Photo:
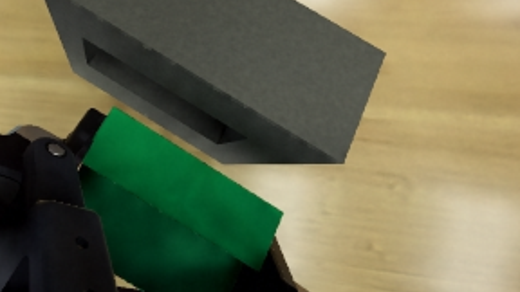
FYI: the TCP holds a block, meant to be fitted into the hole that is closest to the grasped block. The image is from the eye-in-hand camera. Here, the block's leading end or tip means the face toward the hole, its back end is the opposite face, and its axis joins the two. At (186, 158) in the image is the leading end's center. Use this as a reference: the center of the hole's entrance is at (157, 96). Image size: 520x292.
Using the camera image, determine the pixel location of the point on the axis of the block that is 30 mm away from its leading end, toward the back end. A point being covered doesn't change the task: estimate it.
(142, 241)
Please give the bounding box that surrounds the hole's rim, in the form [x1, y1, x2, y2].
[81, 36, 248, 144]
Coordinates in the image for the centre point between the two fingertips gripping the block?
(163, 177)
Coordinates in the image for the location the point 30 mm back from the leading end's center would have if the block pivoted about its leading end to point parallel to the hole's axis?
(141, 240)
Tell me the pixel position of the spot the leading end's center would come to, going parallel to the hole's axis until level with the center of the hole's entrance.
(207, 119)
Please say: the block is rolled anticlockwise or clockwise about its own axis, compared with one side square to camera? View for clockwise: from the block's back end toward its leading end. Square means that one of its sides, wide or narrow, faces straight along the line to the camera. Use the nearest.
clockwise
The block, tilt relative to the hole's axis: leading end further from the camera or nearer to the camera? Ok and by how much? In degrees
0 degrees
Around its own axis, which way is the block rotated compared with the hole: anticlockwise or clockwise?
clockwise
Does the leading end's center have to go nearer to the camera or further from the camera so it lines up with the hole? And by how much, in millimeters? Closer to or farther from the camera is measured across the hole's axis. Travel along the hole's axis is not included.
Unclear from this view: somewhere between 1 mm further and 14 mm further. A closer look or another angle would help.
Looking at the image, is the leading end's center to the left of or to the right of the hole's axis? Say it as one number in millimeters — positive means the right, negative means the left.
+21
